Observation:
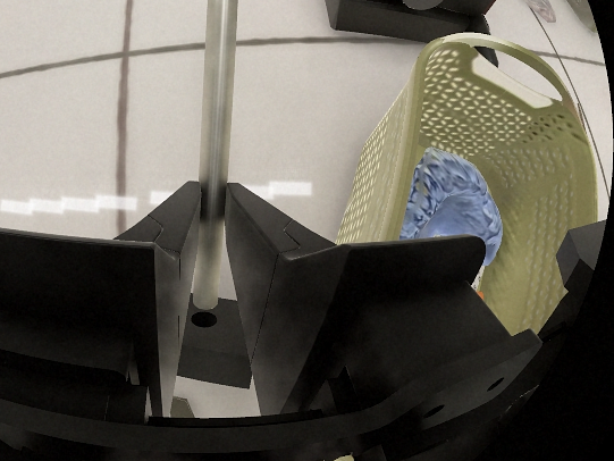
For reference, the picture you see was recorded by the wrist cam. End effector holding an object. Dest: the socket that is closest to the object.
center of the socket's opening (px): [204, 319]
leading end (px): [205, 303]
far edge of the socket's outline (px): [204, 311]
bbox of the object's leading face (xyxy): [192, 296, 217, 311]
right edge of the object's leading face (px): [217, 304]
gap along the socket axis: 10.3 mm
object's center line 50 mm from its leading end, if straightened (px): [213, 177]
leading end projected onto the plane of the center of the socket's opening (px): [203, 323]
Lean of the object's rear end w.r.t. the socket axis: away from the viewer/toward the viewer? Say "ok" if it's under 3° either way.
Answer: ok
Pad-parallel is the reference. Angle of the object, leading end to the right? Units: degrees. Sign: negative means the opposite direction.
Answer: 0
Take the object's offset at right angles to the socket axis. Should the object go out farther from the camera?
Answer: Yes
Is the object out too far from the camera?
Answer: No
